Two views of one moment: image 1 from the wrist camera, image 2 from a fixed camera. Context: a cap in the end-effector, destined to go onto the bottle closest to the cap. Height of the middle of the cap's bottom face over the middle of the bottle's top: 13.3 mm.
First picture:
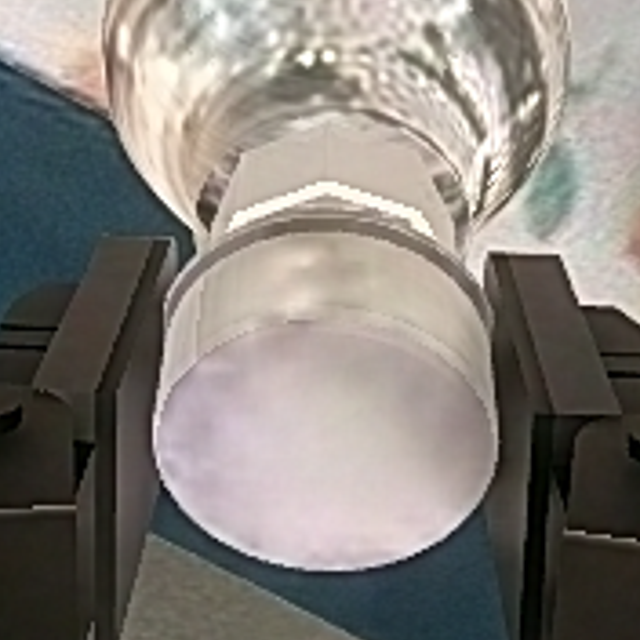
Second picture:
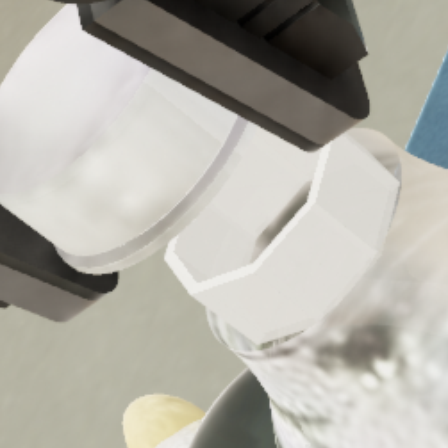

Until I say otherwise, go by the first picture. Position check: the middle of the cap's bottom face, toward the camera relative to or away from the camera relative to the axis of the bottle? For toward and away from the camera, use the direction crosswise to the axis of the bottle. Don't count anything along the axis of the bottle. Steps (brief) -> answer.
The first picture: leading end at [327, 343], bottle at [330, 286]
The second picture: leading end at [163, 151], bottle at [247, 195]
Let g be the gap along the axis, d the offset away from the first picture's camera, and s the offset to the right in the first picture
s ≈ -0.2 mm
In the first picture it looks 5.3 mm out along the axis: 0.62 g + 0.78 d = 5.3
In the second picture it looks 10.0 mm out along the axis: 0.87 g + 0.42 d + 0.25 s = 10.0
Solving: g = 13.4 mm, d = -3.9 mm
Answer: toward

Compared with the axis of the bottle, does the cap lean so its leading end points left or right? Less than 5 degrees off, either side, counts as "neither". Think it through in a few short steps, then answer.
Leading end at [327, 343]
10 mm back along its center line: [324, 420]
If it were straight, that would be at [325, 420]
The difference has a component of 1.3 px left
At about 11.41 px/mm, that's 1.3 / 11.41 = 0.1 mm
Its rear end leans asin(0.1 / 10) = 1° that way, so its leading end points right
Answer: neither
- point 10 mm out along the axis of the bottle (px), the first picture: [329, 352]
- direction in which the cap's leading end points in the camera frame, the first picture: [0.04, -0.47, 0.88]
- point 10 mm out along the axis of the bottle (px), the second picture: [183, 145]
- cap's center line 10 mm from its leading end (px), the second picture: [96, 98]
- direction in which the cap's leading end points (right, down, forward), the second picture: [0.69, 0.56, 0.46]
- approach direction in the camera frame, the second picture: [0.70, 0.55, 0.45]
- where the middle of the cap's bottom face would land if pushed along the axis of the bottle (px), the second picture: [249, 217]
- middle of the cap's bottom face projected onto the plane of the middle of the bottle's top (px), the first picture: [329, 255]

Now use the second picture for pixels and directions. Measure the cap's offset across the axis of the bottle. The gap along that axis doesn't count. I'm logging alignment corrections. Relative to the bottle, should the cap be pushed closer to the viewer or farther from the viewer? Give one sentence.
It should be pushed farther from the viewer.

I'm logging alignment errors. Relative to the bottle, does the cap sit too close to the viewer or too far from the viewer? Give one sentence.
It sits too close to the viewer.

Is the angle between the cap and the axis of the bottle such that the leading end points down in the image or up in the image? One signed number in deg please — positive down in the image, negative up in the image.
1
